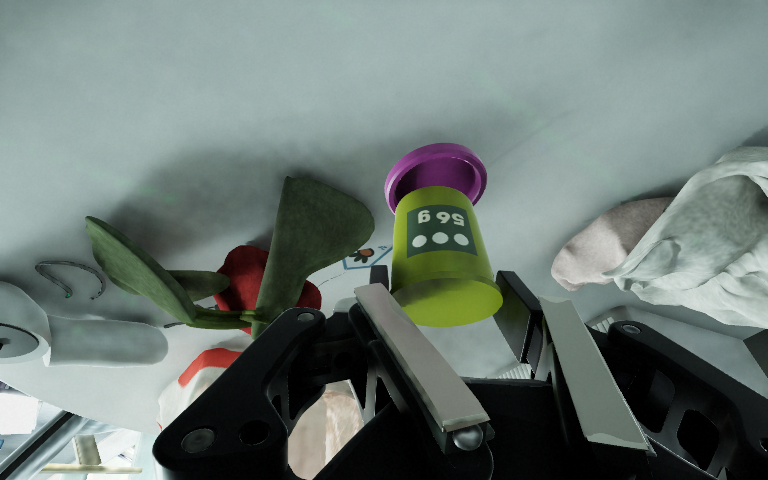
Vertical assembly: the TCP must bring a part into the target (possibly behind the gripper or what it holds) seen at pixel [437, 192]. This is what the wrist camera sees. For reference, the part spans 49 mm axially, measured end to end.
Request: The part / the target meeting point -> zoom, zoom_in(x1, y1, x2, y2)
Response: zoom_in(310, 90, 520, 300)
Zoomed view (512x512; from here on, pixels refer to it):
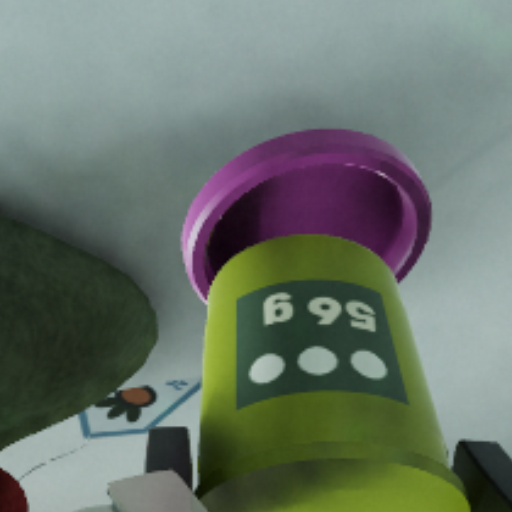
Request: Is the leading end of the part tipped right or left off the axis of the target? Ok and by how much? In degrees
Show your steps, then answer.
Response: Leading end at [301, 295]
30 mm back along its center line: [309, 426]
If it were straight, that would be at [338, 417]
The difference has a component of 29.7 px left
At about 5.64 px/mm, that's 29.7 / 5.64 = 5.3 mm
Its tail end leans asin(5.3 / 30) = 10° that way, so its leading end points right
Answer: Right, 10°
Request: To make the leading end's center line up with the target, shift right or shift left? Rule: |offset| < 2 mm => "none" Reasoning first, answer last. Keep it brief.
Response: Leading end at [301, 295], target at [310, 249]
Gap along the axis ≈ 8.5 mm
Pushed straight in, it lands at [292, 264]
Its miss has a component of 21.4 px left
Scale that way ≈ 5.02 px/mm
Offset = 21.4 / 5.02 = 4.3 mm
Answer: Right
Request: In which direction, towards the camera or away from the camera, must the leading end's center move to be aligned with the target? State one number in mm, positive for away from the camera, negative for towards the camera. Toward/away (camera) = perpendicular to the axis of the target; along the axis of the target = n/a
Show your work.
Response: Leading end at [301, 295], target at [310, 249]
Gap along the axis ≈ 8.5 mm
Pushed straight in, it lands at [292, 264]
Its miss has a component of 8.7 px away from the camera
Scale that way ≈ 3.39 px/mm
Offset = 8.7 / 3.39 = 2.6 mm
Answer: -2.6
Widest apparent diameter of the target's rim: 214 px
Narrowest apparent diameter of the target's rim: 145 px
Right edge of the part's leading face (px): [397, 278]
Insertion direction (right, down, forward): [-0.14, -0.77, 0.62]
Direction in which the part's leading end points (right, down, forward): [0.02, -0.83, 0.56]
